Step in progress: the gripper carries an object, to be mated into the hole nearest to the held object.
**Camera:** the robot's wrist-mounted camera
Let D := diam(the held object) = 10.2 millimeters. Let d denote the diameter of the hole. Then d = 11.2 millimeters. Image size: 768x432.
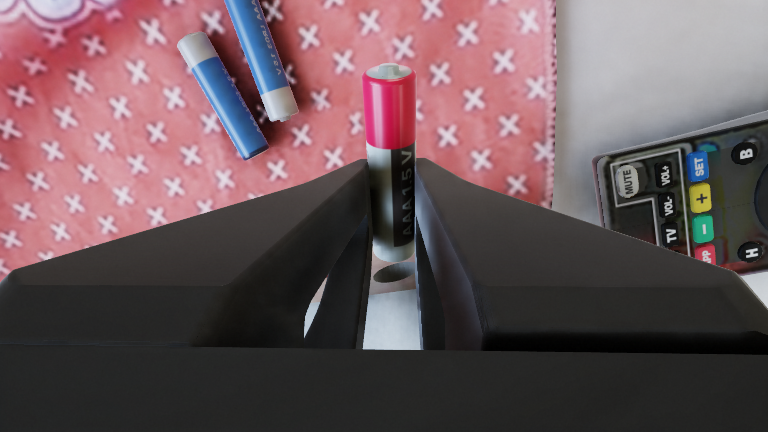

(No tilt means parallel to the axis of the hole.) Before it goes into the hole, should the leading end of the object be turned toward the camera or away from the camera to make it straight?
toward

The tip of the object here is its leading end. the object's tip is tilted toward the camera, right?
no

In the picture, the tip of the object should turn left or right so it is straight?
right

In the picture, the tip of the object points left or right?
left

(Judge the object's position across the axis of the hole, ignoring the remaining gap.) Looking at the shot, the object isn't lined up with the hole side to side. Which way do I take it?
Left

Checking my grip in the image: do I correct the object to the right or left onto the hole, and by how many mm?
Left, 1 mm

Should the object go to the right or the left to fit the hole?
It should go to the left.

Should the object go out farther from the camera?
No

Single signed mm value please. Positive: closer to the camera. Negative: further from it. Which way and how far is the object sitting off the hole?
-2

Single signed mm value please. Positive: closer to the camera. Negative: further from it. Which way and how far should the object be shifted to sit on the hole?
2
